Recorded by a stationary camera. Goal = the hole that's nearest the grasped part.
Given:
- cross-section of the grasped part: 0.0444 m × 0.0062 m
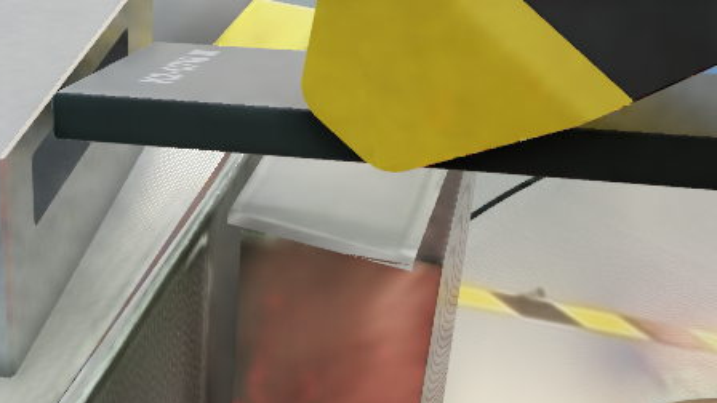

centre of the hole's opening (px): [85, 117]
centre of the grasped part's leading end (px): [107, 85]
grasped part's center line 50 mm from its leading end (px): [459, 109]
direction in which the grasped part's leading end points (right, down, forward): [-0.96, -0.10, 0.24]
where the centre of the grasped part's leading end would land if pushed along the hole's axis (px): [86, 83]
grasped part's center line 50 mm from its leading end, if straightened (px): [458, 125]
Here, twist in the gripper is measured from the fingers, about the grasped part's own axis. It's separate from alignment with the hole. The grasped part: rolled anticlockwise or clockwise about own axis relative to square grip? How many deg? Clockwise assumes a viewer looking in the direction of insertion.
anticlockwise, 0.6°
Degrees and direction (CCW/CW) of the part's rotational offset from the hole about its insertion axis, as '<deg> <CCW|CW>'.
11.6 CW
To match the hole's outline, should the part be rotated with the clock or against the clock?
against
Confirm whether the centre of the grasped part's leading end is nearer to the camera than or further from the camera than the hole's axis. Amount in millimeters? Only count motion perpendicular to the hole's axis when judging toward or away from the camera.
nearer, 1.3 mm
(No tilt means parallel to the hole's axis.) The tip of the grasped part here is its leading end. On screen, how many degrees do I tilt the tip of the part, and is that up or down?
2.4°, up
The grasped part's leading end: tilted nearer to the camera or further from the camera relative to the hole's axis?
further
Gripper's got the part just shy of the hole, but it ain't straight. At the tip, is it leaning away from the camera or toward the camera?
Away
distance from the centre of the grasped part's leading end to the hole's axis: 5.1 mm
